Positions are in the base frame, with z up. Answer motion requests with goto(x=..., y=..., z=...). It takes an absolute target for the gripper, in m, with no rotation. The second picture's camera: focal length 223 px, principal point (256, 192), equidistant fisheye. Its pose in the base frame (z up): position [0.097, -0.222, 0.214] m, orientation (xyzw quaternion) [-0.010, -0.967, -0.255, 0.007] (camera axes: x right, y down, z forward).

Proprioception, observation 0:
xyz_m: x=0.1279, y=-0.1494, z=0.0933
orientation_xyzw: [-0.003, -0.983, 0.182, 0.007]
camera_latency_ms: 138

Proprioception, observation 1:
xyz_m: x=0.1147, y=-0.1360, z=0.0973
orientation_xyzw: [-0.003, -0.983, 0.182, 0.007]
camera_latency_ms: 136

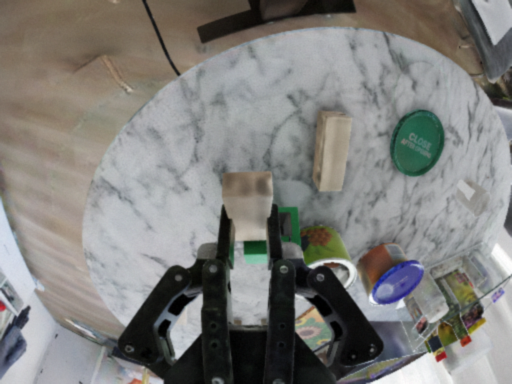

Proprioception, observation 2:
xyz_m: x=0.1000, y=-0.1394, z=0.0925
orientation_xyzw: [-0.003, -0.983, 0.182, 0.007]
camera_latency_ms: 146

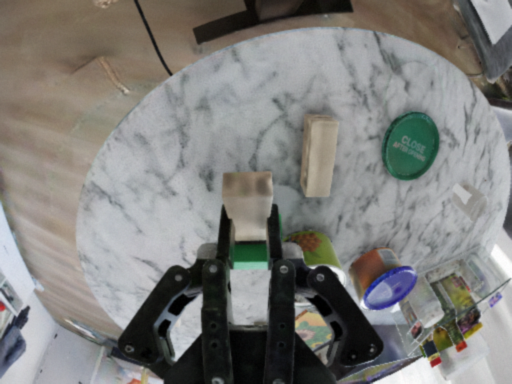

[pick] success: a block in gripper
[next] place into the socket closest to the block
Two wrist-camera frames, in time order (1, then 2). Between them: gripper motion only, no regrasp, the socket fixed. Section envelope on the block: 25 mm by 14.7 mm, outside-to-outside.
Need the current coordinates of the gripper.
x=0.1000, y=-0.1394, z=0.0925
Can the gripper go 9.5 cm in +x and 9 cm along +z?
goto(x=0.1950, y=-0.1394, z=0.1825)
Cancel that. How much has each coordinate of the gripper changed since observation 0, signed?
x=-0.0279, y=0.0100, z=-0.0008
